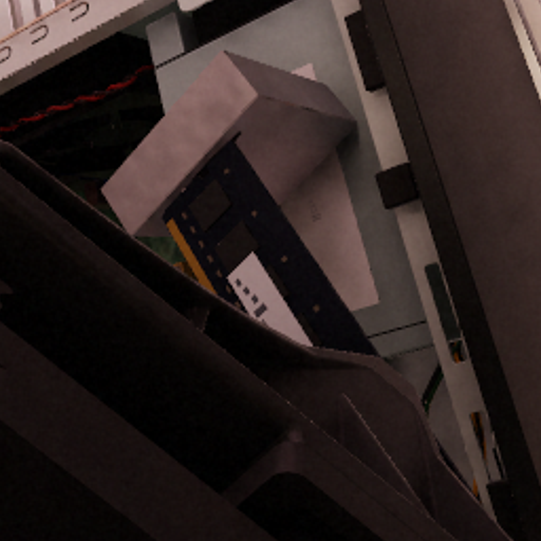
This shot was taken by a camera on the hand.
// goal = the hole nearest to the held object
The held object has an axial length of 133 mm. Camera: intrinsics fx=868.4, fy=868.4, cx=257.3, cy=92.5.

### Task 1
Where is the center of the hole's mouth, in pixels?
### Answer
x=204, y=172

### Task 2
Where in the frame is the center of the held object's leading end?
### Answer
x=196, y=178

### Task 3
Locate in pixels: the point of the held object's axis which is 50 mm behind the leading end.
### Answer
x=293, y=333

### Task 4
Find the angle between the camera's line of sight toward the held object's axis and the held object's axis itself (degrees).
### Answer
60°

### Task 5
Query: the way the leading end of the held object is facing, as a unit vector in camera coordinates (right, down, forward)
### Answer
[-0.50, -0.68, 0.53]

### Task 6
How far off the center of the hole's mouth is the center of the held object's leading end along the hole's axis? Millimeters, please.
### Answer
1 mm

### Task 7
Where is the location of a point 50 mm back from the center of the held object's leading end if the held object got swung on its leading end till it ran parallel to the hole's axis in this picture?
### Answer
x=304, y=330

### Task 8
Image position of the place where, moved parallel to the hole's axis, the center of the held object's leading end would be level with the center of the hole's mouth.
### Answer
x=193, y=174

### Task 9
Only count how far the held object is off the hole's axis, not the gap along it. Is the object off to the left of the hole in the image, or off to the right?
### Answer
It's off to the left.

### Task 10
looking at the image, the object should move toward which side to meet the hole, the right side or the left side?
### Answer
the right side

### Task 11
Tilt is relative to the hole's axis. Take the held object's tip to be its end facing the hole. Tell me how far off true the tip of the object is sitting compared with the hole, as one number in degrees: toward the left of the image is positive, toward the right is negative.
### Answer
-3°

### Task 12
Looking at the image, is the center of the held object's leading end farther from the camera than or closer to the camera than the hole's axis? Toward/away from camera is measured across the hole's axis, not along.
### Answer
Closer
